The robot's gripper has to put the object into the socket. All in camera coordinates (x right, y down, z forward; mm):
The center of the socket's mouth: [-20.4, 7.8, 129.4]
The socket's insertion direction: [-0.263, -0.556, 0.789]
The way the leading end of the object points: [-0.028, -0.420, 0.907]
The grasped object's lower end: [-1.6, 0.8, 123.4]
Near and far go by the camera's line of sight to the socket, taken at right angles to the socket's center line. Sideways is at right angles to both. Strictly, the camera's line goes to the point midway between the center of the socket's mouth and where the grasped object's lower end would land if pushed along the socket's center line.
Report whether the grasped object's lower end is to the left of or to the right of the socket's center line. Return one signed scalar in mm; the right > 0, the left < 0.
19
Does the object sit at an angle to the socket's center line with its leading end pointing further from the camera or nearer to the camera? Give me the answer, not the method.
further
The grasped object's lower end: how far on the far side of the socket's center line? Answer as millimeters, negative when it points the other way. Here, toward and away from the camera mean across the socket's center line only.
-5
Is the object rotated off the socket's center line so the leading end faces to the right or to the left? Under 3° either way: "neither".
right
